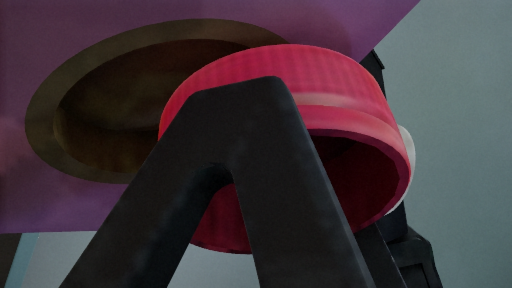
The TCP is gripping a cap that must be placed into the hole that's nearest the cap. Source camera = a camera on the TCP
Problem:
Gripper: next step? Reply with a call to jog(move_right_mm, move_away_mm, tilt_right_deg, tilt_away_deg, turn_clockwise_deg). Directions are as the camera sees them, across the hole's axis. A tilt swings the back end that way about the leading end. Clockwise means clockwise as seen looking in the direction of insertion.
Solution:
jog(-17.0, 0.3, 8, 6, 0)

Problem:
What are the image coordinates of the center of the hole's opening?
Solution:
[173, 115]

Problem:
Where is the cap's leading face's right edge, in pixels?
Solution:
[378, 96]

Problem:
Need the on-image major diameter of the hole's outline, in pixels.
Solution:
234

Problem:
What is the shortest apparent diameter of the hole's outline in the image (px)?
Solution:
126

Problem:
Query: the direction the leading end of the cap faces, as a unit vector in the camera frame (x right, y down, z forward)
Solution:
[-0.12, -0.82, 0.55]

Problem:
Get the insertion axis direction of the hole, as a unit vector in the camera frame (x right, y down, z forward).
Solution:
[-0.27, -0.84, 0.47]

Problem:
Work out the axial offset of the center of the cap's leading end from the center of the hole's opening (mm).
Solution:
6.1

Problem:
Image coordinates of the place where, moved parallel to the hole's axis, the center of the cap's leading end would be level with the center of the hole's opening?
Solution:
[261, 88]
